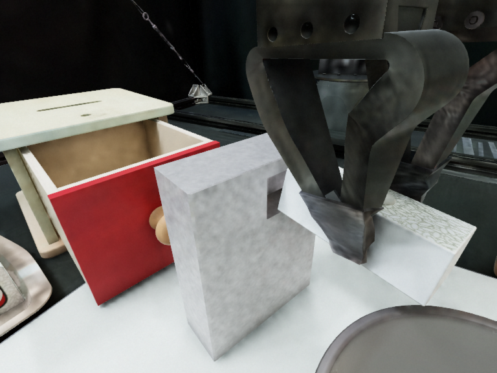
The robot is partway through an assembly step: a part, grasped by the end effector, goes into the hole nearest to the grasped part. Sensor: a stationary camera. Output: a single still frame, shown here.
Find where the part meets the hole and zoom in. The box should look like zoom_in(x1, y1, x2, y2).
zoom_in(217, 50, 497, 330)
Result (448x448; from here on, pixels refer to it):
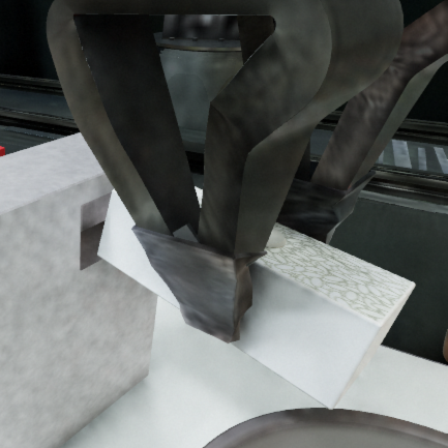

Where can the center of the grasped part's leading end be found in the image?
x=138, y=214

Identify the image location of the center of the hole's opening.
x=119, y=220

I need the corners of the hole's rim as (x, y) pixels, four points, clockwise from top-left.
x=80, y=205, x=157, y=172, x=151, y=232, x=79, y=271

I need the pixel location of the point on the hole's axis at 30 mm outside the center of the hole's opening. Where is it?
x=200, y=260

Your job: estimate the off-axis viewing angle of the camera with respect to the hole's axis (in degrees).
55

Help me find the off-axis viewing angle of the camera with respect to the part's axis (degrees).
59

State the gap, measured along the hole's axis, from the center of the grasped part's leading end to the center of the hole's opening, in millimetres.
1.3

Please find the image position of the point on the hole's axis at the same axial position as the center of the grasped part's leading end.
x=122, y=221

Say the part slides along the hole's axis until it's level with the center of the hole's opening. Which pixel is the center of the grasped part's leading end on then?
x=135, y=213

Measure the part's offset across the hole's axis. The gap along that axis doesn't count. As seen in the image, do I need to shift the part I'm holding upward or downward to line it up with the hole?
downward

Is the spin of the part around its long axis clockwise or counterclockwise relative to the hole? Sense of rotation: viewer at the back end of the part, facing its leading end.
Clockwise

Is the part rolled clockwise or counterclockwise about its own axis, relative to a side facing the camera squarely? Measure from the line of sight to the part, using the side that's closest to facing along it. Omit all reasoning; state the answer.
Counterclockwise

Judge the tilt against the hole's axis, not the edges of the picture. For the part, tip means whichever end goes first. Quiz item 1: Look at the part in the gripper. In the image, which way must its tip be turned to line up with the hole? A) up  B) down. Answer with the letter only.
B

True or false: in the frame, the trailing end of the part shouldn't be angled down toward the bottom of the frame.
True

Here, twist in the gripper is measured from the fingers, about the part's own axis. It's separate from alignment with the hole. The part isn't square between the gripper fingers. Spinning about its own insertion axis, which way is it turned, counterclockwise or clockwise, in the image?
clockwise

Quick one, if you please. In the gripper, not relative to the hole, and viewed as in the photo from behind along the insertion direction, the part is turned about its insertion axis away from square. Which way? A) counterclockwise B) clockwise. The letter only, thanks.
B

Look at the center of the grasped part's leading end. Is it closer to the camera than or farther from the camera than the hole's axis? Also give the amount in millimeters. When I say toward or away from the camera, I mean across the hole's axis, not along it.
6.2 mm farther

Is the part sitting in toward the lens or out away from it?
out

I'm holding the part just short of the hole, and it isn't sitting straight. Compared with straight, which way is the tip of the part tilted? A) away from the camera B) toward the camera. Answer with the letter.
B
